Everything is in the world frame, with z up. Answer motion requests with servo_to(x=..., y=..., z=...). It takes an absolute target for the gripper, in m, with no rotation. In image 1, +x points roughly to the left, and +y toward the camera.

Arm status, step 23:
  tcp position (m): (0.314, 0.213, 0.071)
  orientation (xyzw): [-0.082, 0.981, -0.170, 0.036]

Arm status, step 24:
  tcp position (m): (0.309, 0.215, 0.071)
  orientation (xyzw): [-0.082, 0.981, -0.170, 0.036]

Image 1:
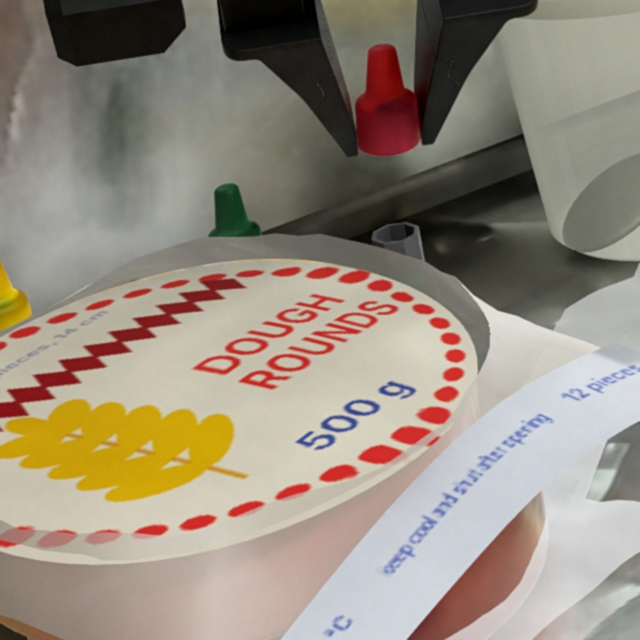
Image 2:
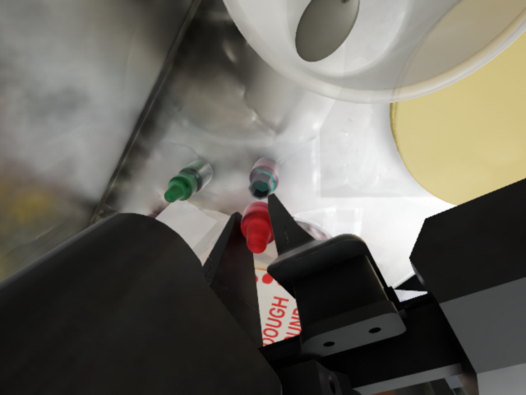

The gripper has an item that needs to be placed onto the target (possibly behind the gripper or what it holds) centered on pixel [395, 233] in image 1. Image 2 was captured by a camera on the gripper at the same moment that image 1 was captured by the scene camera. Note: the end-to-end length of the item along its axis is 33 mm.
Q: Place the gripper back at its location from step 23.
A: servo_to(x=0.314, y=0.213, z=0.071)
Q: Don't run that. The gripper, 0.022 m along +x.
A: servo_to(x=0.331, y=0.215, z=0.071)
